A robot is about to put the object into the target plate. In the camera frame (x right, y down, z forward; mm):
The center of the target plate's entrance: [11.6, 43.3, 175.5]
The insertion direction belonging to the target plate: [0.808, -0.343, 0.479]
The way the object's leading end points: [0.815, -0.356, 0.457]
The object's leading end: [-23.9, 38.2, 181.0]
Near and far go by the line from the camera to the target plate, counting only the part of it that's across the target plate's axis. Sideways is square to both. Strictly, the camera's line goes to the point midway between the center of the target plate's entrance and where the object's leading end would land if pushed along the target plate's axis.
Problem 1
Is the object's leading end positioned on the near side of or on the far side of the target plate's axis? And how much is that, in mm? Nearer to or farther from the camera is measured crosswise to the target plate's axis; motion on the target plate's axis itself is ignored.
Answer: Far side, 15.3 mm
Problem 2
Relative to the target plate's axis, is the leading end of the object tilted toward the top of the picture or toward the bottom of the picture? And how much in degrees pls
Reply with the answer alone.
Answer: Up, 0.2 degrees
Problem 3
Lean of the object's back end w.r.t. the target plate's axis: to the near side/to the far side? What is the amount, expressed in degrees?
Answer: Far side, 1.5 degrees
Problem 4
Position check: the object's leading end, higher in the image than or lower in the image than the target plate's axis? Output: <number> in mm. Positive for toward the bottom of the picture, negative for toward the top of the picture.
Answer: -22.2
